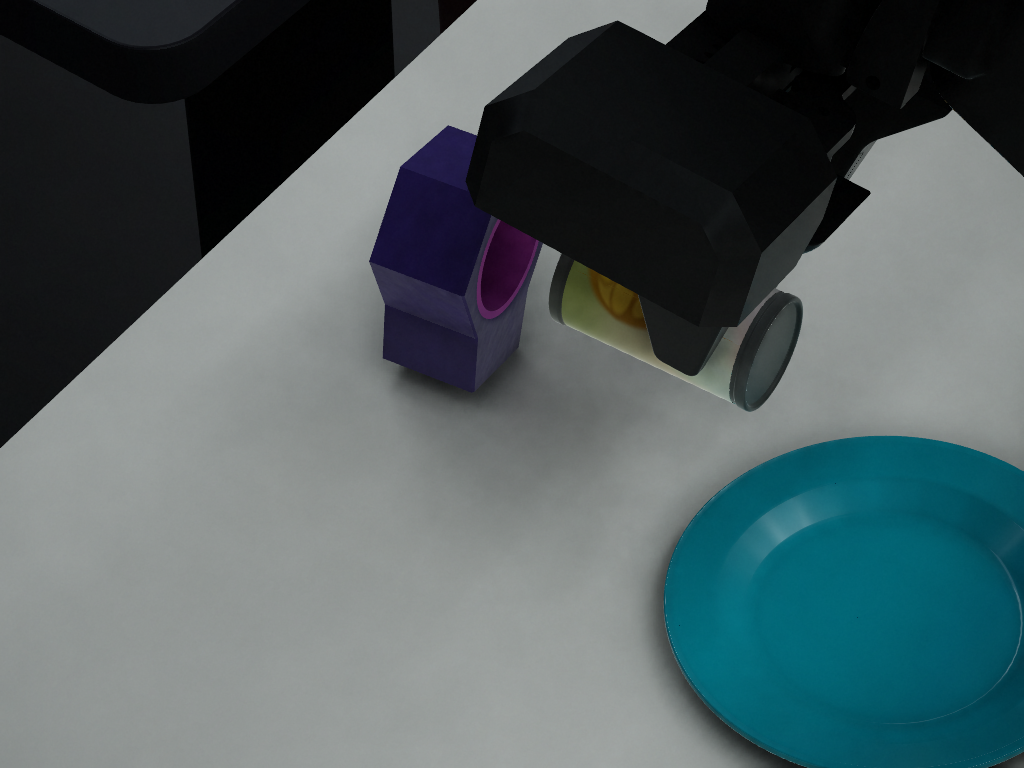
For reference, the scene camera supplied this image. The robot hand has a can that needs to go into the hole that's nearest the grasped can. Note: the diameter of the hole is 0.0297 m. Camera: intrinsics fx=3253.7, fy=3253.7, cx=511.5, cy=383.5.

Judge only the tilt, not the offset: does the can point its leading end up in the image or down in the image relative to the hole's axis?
up
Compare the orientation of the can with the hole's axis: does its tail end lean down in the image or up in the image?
down
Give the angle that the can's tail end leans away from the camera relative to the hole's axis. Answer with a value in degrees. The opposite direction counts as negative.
-1
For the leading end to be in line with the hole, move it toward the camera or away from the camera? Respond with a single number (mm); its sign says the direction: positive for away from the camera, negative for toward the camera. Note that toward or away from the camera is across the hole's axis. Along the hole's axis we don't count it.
17
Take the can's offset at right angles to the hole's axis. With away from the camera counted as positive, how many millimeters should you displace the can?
17 mm
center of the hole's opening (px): [510, 252]
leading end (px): [579, 265]
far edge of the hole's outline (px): [530, 259]
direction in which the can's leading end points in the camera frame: [-0.85, -0.39, 0.35]
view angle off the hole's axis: 70°
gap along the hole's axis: 23 mm
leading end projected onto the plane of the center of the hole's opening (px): [490, 232]
